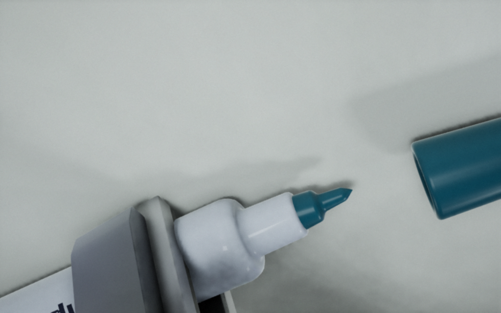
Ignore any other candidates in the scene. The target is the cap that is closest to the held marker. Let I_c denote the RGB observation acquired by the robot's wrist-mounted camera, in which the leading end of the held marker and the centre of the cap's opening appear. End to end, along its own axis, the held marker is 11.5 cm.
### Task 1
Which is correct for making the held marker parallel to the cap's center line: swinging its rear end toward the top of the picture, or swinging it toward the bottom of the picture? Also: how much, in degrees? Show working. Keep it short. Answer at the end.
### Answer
Leading end at [352, 189]
50 mm back along its center line: [146, 278]
If it were straight, that would be at [139, 259]
The difference has a component of 20.2 px toward the bottom of the picture
At about 4.49 px/mm, that's 20.2 / 4.49 = 4.5 mm
Its rear end leans asin(4.5 / 50) = 5° that way, so its leading end points toward the top of the picture
=> Up, 5°
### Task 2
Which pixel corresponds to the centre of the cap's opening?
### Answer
[423, 181]
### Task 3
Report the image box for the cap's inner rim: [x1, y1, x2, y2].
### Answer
[413, 154, 433, 210]
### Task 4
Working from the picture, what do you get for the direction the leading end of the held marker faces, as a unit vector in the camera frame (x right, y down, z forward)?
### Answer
[0.89, -0.41, -0.21]
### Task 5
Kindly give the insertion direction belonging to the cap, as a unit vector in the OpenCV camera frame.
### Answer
[0.92, -0.33, -0.22]
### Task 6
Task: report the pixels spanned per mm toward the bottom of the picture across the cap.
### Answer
5.2
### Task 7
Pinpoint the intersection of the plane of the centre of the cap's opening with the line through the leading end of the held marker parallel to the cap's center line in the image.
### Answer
[418, 168]
